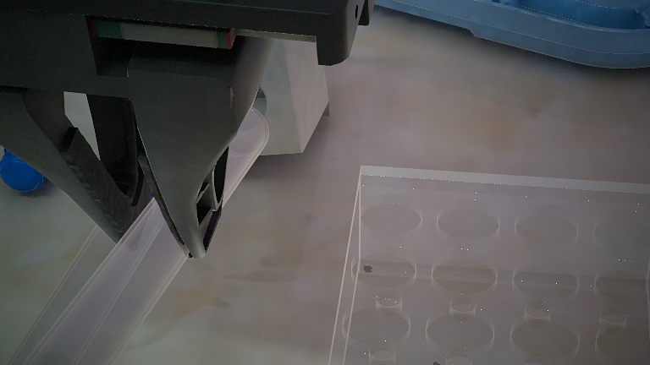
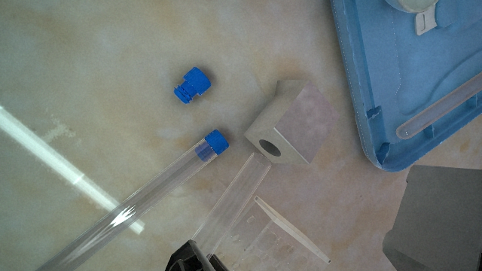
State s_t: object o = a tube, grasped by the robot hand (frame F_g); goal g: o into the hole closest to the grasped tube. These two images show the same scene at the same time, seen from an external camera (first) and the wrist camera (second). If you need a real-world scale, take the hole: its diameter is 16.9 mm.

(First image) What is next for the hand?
Tilt the tube's tail end 3° toward the bottom of the picture, pivoting on its leading end. Shift the tube 3.2 mm to the left and 4.8 mm toward the top of the picture. Then push it straight in.

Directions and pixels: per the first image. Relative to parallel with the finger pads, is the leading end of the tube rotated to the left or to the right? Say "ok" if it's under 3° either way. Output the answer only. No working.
ok
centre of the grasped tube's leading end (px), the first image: (241, 130)
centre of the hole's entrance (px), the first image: (236, 102)
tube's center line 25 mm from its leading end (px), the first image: (218, 162)
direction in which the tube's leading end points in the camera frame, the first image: [0.19, -0.36, 0.91]
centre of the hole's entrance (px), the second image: (269, 148)
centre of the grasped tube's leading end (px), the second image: (261, 159)
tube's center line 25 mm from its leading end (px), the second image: (240, 190)
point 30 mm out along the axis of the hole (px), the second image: (242, 185)
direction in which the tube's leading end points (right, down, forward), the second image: [0.57, -0.73, 0.39]
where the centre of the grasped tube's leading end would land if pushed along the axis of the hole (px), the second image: (268, 150)
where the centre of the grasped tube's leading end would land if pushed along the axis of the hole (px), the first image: (248, 119)
